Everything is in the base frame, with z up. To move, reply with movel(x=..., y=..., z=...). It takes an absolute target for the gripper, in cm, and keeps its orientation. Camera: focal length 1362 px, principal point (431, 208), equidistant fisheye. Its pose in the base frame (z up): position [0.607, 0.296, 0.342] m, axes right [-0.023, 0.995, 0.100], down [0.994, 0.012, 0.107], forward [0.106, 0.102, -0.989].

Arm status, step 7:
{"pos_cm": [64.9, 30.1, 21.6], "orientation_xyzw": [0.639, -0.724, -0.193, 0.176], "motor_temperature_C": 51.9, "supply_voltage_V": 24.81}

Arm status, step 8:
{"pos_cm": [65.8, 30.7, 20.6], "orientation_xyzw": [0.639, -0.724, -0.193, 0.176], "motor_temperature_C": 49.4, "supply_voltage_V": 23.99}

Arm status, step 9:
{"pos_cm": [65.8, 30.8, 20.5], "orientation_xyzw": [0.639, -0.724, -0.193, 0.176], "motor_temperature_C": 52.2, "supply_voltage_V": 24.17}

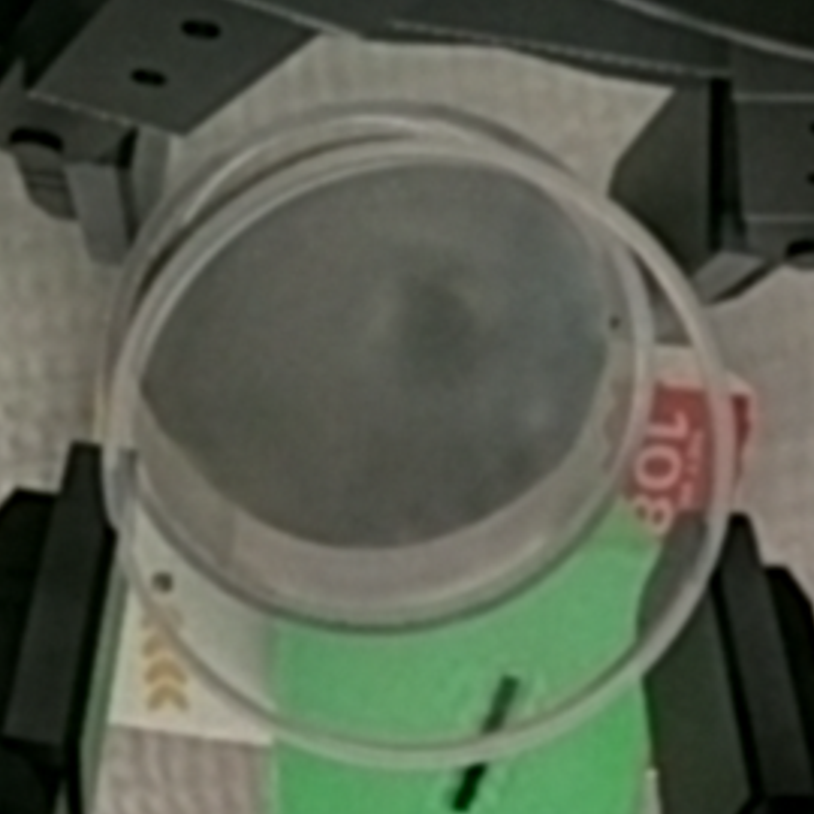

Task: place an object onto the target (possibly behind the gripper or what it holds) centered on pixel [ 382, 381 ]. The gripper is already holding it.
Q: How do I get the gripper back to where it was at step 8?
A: movel(x=65.8, y=30.7, z=20.6)
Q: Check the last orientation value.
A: [0.639, -0.724, -0.193, 0.176]
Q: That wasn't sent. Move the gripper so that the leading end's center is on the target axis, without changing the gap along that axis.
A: movel(x=65.2, y=30.5, z=20.5)
